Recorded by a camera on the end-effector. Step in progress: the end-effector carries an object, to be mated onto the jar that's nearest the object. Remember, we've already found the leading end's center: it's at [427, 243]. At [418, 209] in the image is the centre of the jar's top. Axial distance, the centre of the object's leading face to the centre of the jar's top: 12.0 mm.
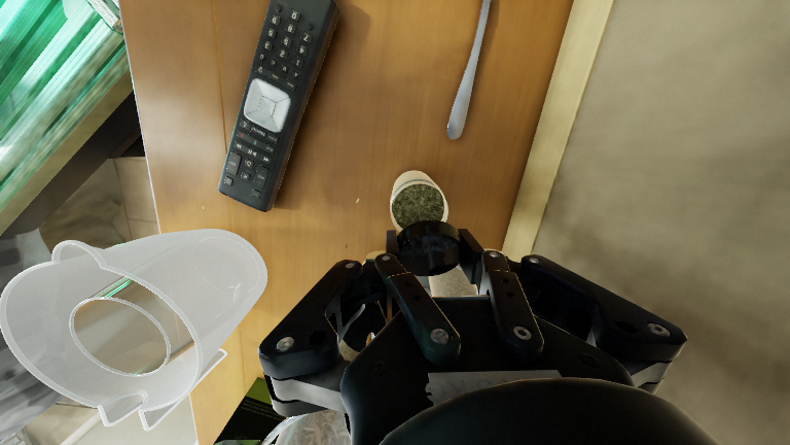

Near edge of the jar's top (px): [411, 184]
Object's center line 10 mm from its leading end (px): [428, 254]
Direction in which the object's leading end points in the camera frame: [-0.02, -0.70, 0.72]
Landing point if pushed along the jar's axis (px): [425, 237]
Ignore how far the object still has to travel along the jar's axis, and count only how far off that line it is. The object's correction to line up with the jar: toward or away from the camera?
Toward
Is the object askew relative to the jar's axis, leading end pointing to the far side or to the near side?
Near side
